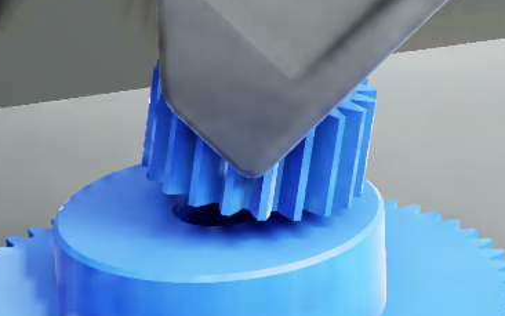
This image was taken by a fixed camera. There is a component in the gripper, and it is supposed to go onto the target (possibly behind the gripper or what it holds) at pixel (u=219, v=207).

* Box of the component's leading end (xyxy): [141, 131, 361, 220]
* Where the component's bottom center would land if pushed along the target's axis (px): (254, 209)
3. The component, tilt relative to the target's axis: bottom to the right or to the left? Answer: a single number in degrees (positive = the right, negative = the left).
-10
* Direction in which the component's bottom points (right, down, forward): [-0.16, 0.96, 0.23]
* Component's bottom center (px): (253, 173)
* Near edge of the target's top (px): (221, 277)
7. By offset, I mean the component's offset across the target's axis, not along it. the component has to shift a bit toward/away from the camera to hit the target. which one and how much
away, 1.1 mm
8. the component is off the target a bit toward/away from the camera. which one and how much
toward, 1.1 mm
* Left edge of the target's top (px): (52, 218)
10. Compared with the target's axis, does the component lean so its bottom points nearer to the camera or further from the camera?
Further
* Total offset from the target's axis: 3.7 mm
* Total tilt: 10°
